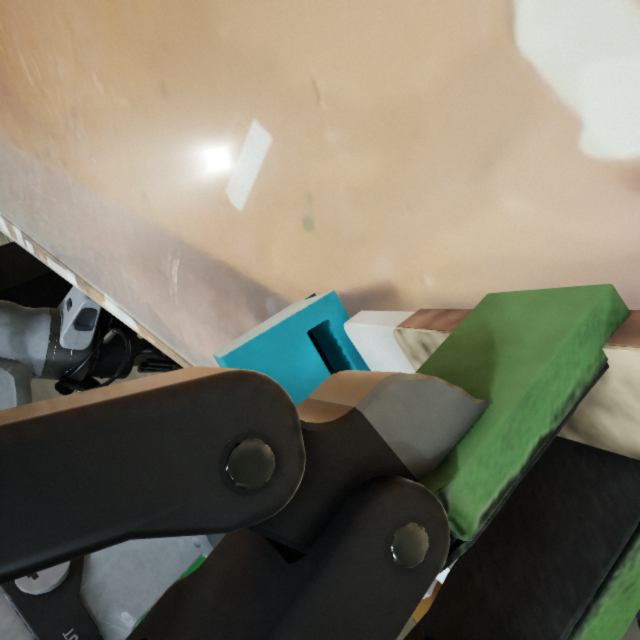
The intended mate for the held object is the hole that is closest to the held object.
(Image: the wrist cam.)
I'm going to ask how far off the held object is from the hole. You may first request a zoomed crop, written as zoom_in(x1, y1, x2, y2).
zoom_in(250, 220, 460, 430)
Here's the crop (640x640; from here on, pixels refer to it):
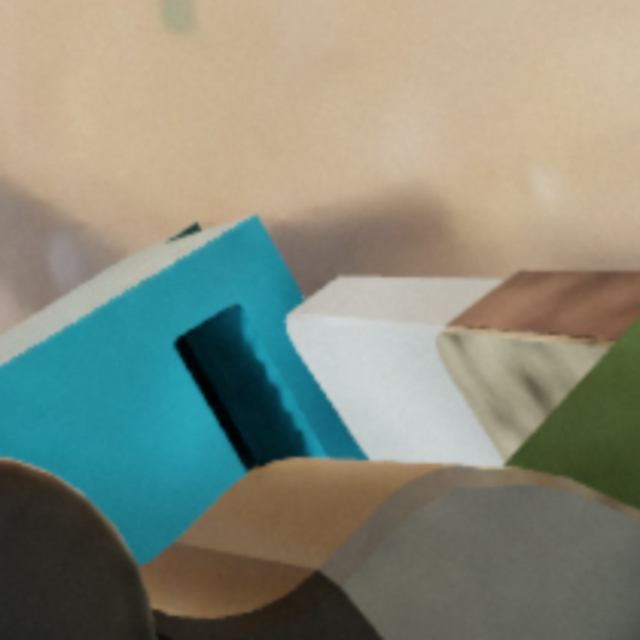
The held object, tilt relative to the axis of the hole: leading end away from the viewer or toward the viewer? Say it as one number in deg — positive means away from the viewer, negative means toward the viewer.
-1.8
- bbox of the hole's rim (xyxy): [171, 300, 342, 525]
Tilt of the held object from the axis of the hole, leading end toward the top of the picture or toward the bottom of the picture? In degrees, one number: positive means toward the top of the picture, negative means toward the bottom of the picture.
3.4
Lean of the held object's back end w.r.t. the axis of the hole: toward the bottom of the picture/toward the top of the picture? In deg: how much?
3.4° down
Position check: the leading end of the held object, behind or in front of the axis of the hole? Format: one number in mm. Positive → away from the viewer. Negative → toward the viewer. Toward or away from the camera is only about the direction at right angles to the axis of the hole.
9.7
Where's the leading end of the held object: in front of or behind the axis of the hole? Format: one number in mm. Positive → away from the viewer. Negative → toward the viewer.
9.7
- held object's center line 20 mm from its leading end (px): (429, 392)
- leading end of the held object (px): (354, 378)
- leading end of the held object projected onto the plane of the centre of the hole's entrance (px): (341, 377)
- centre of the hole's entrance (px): (257, 412)
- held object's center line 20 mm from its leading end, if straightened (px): (424, 379)
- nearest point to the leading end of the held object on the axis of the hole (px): (269, 414)
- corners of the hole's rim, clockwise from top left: (171, 341), (238, 300), (342, 482), (277, 525)
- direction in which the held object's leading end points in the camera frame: [-0.28, -0.02, 0.96]
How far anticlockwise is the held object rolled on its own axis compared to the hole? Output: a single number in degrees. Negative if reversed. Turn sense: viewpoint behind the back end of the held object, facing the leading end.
4.8
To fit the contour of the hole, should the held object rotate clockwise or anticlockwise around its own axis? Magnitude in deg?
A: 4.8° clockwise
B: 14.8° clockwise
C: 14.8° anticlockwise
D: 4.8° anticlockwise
A
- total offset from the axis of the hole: 10.7 mm
